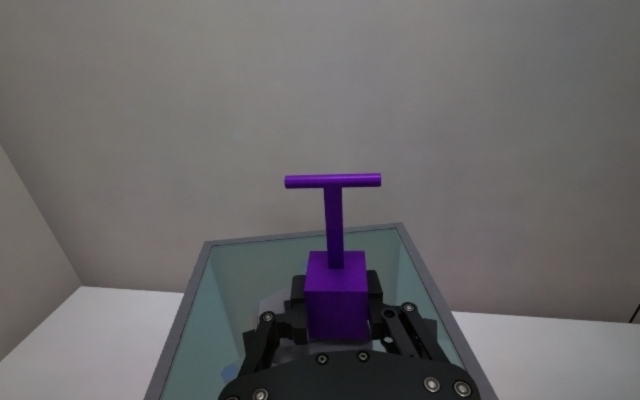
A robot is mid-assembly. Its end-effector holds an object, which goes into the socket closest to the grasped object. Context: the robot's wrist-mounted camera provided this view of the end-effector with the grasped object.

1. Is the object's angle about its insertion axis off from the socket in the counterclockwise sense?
No.
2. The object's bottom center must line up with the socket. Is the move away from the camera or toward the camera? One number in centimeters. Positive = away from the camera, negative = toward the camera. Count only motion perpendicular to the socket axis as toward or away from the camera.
0.38
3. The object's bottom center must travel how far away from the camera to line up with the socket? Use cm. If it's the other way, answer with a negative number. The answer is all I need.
0.38
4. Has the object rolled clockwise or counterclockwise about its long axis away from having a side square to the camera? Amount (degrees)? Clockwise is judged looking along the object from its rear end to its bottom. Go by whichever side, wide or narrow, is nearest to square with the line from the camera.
3.3° clockwise
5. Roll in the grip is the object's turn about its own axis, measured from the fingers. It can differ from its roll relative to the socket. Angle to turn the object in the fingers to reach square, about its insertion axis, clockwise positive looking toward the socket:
-5.9°
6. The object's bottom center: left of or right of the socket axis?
Right
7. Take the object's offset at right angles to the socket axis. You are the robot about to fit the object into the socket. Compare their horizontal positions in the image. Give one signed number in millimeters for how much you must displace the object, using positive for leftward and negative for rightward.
+15.4 mm
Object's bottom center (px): (338, 315)
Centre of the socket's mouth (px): (311, 318)
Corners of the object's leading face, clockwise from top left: (314, 295), (364, 296), (367, 339), (309, 338)
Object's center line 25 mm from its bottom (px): (336, 282)
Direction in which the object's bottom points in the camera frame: [0.06, 0.87, 0.49]
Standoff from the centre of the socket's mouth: 0.46 cm
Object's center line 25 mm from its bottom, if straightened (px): (336, 282)
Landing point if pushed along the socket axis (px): (338, 321)
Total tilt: 0.8°
